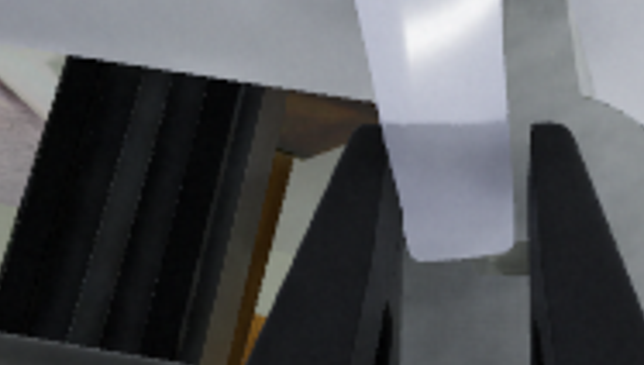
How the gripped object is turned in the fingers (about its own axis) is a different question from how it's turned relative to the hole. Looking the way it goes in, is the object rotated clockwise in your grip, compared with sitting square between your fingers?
No
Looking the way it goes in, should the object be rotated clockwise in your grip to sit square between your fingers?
Yes
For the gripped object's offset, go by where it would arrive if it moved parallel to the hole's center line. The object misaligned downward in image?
Yes
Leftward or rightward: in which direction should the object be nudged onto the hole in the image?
Rightward
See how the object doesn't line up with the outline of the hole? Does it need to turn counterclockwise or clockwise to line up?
clockwise
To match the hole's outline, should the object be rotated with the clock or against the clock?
with
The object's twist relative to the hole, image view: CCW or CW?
CCW
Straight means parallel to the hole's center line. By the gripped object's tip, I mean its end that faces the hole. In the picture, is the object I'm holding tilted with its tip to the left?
Yes
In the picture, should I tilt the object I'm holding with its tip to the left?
No
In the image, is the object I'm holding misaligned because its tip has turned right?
No
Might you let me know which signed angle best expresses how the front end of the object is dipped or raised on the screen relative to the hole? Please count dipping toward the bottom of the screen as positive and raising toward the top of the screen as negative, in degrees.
+4.2°
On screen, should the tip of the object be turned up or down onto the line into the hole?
up
